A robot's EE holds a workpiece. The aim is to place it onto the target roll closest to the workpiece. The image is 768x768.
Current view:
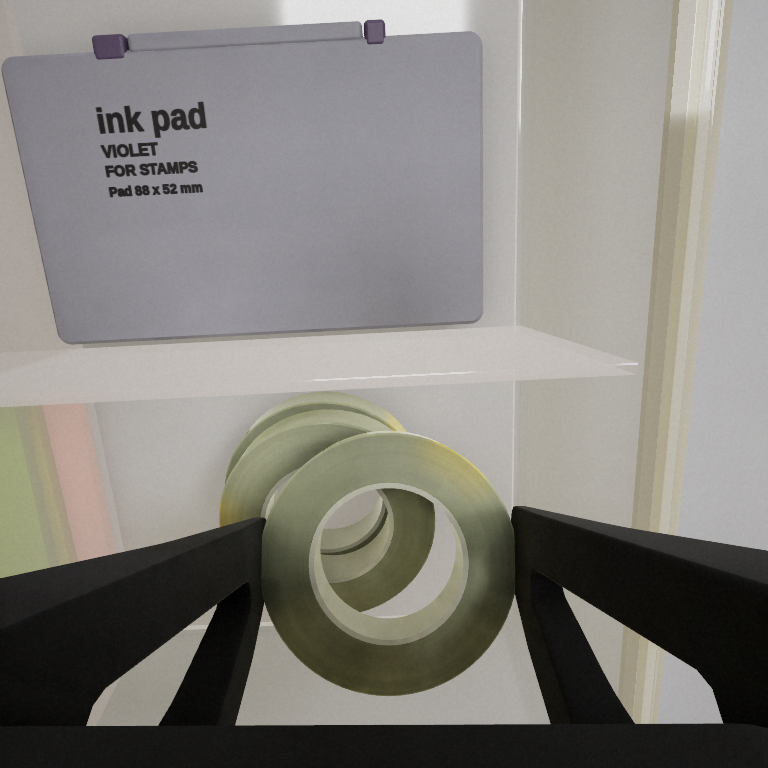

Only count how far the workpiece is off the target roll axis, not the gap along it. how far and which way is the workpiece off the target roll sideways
14 mm right
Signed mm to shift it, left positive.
14 mm
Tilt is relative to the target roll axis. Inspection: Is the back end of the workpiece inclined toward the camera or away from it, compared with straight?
The back end is inclined 17° toward the camera.
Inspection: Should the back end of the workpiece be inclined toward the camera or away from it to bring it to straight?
The back end should be inclined 17° away from the camera.
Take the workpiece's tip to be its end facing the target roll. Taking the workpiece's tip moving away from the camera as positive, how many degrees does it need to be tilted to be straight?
-17°
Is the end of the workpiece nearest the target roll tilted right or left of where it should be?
right
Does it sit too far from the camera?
No.
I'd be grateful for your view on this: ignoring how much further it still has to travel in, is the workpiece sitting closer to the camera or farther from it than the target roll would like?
closer
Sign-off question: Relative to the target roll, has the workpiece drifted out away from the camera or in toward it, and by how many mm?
In toward the camera, 1 mm
